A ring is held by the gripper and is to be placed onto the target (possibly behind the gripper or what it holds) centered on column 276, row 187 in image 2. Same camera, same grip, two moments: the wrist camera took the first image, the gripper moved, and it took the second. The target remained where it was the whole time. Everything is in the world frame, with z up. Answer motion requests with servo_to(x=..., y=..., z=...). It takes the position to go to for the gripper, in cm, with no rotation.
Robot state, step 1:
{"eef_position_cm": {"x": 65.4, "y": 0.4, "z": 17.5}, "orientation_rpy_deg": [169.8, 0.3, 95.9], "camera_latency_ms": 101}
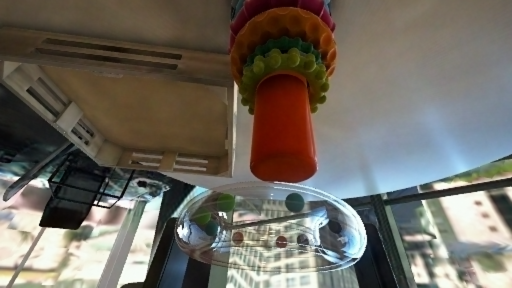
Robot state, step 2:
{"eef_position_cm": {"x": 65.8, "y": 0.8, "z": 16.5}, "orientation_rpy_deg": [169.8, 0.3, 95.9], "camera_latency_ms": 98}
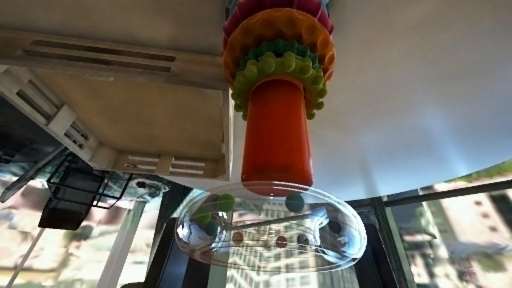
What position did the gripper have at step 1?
{"x": 65.4, "y": 0.4, "z": 17.5}
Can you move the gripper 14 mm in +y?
servo_to(x=65.8, y=2.2, z=16.5)
